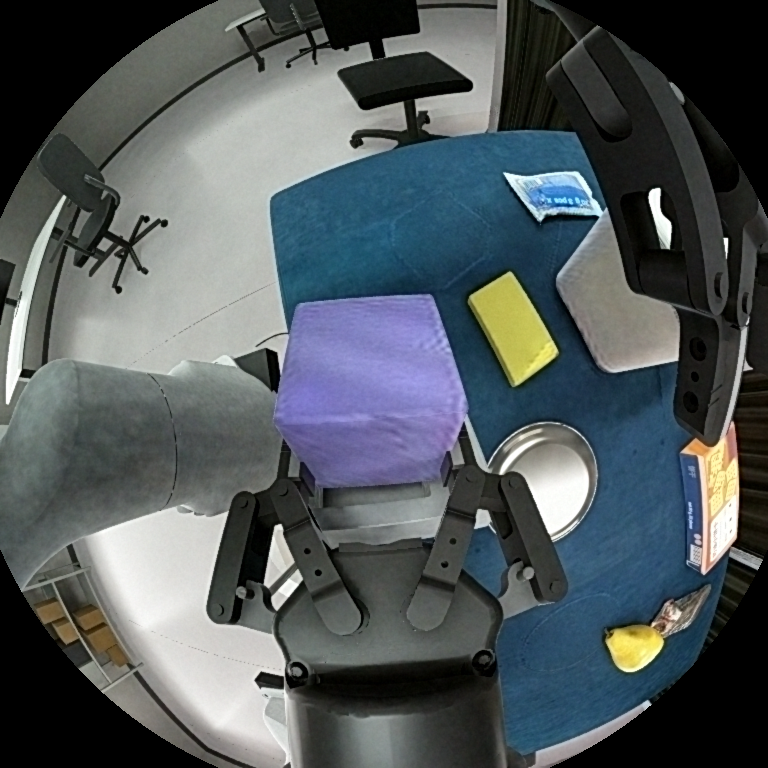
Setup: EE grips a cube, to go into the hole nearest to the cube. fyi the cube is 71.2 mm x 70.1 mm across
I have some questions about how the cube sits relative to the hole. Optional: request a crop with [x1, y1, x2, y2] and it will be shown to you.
[250, 250, 560, 560]
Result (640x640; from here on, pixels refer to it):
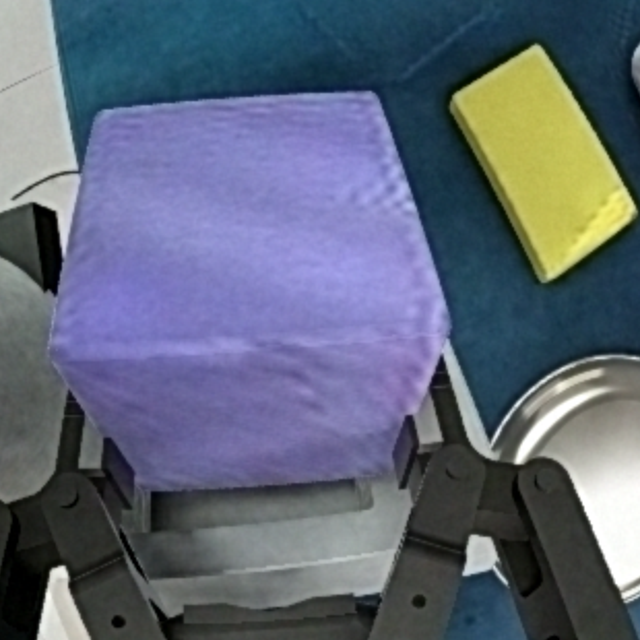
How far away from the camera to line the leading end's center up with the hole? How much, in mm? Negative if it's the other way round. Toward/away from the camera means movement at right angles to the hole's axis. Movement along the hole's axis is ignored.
-2.8
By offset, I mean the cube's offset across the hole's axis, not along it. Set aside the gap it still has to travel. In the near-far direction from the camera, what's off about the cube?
It's too far from the camera.
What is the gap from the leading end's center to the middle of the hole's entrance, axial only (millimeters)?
20.0 mm
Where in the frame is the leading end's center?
[257, 373]
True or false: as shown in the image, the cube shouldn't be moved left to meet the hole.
False
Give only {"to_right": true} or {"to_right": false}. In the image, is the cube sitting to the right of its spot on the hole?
{"to_right": true}
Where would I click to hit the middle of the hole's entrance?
[242, 422]
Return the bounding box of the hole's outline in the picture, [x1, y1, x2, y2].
[128, 329, 375, 533]
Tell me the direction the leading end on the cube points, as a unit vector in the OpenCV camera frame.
[0.02, 0.62, 0.78]
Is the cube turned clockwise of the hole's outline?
Yes.
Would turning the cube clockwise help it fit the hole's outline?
No.
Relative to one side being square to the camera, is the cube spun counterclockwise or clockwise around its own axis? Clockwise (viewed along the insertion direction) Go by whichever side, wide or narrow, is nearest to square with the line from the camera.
Clockwise
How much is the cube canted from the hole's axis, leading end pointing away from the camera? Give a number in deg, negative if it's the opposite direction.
10
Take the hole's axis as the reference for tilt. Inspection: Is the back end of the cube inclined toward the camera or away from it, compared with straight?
The back end is inclined 10° toward the camera.
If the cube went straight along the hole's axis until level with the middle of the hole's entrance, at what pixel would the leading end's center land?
[261, 412]
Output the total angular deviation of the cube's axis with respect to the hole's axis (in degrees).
10°
